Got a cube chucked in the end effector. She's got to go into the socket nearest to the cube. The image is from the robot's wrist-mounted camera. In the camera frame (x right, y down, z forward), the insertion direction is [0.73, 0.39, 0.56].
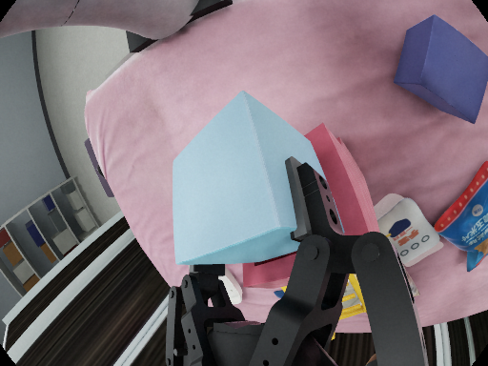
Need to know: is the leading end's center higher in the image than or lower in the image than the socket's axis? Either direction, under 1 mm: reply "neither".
higher

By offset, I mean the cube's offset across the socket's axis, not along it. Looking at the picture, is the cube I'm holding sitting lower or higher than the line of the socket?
higher

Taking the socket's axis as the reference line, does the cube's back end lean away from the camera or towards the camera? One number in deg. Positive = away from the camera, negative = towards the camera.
-8

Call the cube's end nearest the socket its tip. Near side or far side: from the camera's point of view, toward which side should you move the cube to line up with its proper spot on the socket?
Far side

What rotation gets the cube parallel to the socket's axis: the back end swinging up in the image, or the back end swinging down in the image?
up

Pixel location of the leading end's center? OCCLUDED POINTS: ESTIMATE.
[285, 204]

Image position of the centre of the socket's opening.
[285, 209]

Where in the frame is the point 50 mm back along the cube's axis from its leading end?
[234, 189]

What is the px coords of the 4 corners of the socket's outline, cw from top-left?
[249, 191], [313, 150], [341, 236], [254, 266]

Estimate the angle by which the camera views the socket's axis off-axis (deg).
42°

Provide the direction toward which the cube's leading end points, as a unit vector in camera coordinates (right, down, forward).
[0.70, 0.23, 0.67]

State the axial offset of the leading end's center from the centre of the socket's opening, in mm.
7.4 mm

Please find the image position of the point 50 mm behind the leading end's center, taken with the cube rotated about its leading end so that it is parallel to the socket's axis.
[232, 176]

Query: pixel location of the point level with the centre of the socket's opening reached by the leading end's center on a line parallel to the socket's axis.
[291, 207]
